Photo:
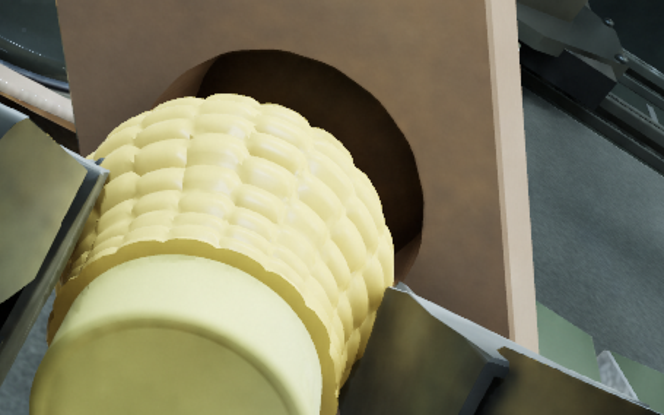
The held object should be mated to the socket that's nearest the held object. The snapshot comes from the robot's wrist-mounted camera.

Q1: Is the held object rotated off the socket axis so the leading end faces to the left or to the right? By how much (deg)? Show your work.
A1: Leading end at (228, 235)
30 mm back along its center line: (180, 393)
If it were straight, that would be at (122, 356)
The difference has a component of 56.7 px to the right
At about 9.92 px/mm, that's 56.7 / 9.92 = 5.7 mm
Its tail end leans asin(5.7 / 30) = 11° that way, so its leading end points to the left
=> 11° left
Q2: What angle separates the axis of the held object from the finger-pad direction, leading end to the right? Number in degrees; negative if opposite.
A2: 4
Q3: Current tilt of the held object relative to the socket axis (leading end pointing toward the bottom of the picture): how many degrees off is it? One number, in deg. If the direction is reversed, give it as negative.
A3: -6
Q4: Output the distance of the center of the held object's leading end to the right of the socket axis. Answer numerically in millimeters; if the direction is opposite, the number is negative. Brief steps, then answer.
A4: Leading end at (228, 235), socket at (270, 197)
Gap along the axis ≈ 13.7 mm
Pushed straight in, it lands at (262, 197)
Its miss has a component of 7.6 px to the left
Scale that way ≈ 7.14 px/mm
Offset = 7.6 / 7.14 = 1.1 mm
=> -1.1
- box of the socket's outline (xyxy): [133, 49, 423, 336]
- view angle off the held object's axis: 31°
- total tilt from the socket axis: 12°
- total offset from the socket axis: 1.1 mm
